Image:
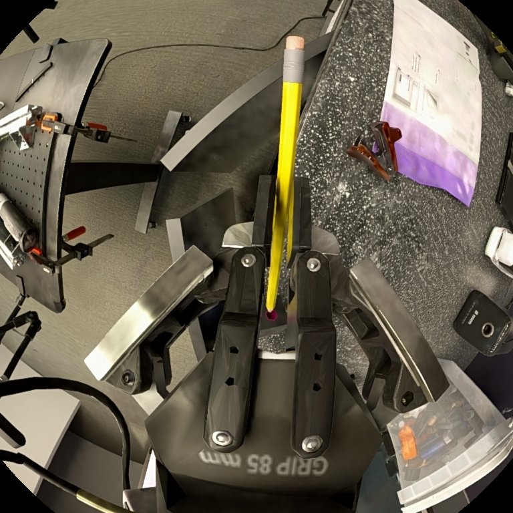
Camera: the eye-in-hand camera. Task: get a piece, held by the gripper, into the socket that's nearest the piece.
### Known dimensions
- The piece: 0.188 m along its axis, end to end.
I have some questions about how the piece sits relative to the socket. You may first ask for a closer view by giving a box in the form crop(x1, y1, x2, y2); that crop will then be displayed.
crop(220, 250, 320, 350)
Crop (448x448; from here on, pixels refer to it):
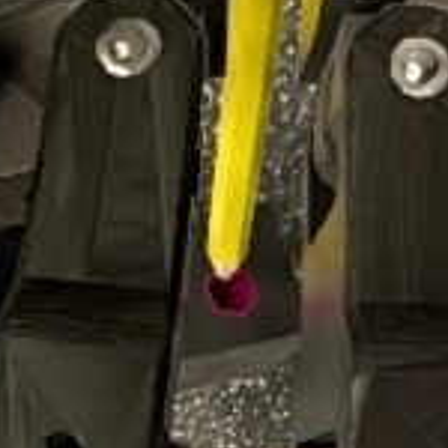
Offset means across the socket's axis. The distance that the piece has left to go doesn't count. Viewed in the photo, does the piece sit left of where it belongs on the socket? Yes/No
Yes
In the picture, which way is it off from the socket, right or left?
left
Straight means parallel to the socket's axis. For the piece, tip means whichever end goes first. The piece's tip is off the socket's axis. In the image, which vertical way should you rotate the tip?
Up
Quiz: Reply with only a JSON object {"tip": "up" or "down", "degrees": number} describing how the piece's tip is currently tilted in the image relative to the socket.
{"tip": "down", "degrees": 7}
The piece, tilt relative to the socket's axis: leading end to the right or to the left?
Right
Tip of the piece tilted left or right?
Right
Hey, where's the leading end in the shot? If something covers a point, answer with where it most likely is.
x=223, y=283
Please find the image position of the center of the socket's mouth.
x=231, y=290
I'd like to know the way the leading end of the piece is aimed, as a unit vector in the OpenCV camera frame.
[-0.02, 0.68, 0.73]
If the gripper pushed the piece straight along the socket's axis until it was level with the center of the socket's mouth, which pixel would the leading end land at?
x=219, y=288
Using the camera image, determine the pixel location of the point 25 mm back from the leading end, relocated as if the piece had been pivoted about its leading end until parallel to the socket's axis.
x=262, y=230
